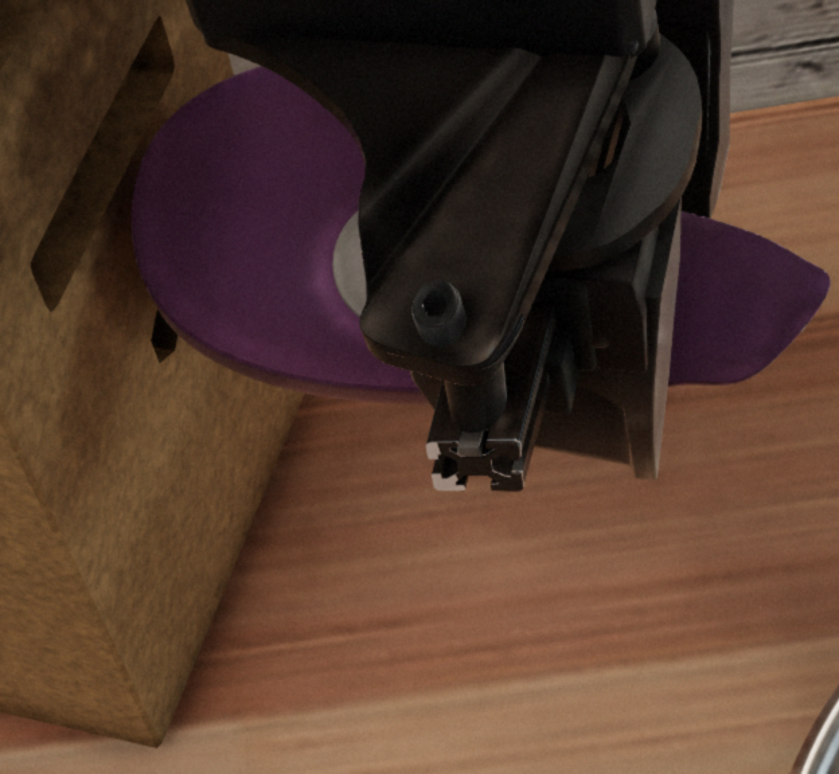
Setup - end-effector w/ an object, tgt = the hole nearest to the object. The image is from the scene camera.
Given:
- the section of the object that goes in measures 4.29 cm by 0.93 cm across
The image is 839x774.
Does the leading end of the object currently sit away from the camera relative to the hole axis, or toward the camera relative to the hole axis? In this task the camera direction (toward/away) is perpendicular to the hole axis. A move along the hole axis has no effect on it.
away
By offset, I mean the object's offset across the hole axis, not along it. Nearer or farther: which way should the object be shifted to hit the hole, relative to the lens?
Nearer
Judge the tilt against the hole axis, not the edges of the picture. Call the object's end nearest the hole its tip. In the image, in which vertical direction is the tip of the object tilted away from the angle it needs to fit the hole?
Up
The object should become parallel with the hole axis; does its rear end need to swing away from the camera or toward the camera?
toward
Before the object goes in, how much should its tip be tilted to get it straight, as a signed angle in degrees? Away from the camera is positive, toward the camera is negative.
+11°
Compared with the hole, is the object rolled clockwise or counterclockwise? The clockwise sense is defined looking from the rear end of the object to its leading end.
counterclockwise
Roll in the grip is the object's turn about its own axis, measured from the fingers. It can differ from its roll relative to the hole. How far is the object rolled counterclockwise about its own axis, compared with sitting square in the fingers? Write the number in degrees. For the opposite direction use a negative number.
17
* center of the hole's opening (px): (106, 160)
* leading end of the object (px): (139, 191)
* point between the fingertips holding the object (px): (610, 310)
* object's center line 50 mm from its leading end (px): (520, 260)
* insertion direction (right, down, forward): [-0.93, -0.15, 0.33]
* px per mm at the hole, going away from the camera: 3.4
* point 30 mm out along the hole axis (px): (328, 189)
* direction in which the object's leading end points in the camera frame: [-0.97, -0.19, 0.14]
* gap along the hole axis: 2.1 mm
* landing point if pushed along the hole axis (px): (124, 189)
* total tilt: 11°
